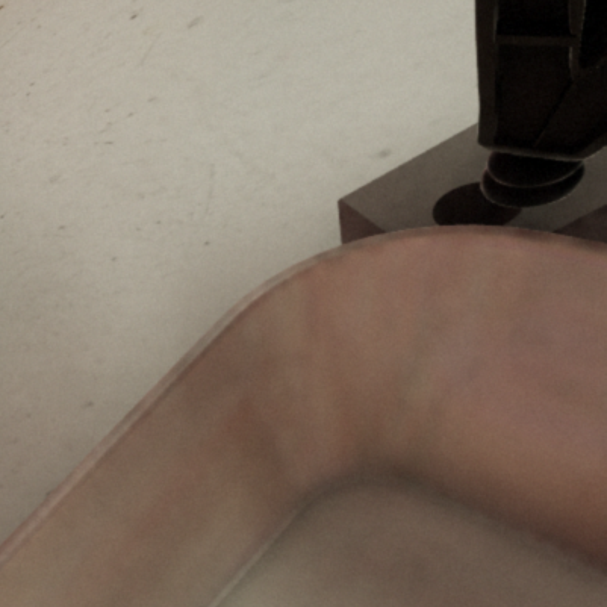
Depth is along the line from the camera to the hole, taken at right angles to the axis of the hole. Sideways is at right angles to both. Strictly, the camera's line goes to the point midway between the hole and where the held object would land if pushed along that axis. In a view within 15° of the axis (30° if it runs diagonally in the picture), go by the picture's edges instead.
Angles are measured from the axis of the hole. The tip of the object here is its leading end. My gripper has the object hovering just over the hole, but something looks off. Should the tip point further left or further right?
Further right.
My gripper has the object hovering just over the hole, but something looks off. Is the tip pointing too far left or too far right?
Too far left.
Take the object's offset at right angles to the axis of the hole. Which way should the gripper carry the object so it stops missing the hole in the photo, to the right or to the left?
It should carry it to the left.
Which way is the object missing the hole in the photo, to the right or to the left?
It's missing it to the right.
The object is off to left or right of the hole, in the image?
Right
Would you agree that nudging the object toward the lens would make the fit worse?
Yes
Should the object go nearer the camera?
No
